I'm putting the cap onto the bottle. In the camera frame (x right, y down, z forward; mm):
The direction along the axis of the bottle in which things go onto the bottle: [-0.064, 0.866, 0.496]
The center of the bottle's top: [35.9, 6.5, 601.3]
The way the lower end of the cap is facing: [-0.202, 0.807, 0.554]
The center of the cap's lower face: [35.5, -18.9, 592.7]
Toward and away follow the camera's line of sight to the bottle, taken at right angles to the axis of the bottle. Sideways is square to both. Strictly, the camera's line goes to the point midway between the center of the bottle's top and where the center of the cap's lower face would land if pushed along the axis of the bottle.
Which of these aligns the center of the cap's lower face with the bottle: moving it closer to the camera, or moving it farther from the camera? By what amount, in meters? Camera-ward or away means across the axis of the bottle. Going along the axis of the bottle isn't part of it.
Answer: Closer, 0.0048 m

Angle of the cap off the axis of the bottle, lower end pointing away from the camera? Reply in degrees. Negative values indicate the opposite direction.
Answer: +4

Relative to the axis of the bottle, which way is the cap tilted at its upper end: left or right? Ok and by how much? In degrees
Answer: Right, 8 degrees

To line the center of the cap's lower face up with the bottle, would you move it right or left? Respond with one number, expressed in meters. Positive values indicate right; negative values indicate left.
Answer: +0.0026
